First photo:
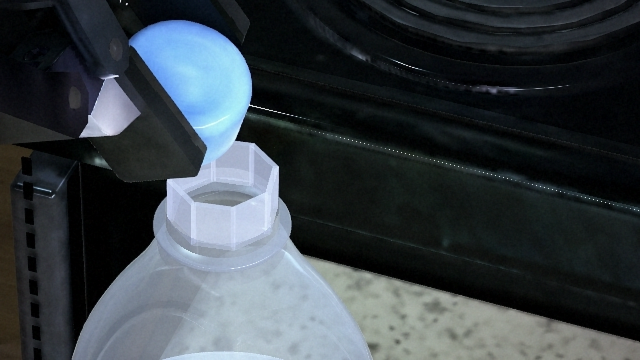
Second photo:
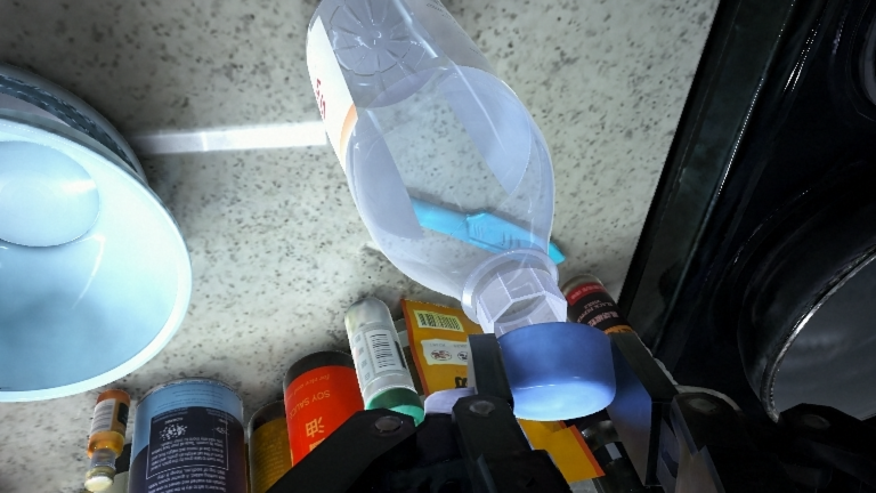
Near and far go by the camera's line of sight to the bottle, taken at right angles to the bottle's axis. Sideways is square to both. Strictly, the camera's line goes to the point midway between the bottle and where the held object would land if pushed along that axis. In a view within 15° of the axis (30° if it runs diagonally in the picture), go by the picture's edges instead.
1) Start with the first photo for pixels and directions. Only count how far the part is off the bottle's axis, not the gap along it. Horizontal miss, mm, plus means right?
-11.6 mm
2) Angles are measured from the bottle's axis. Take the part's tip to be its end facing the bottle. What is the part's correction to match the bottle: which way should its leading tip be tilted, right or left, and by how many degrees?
Right, 13 degrees
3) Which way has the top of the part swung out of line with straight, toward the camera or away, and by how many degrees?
Toward the camera, 19°
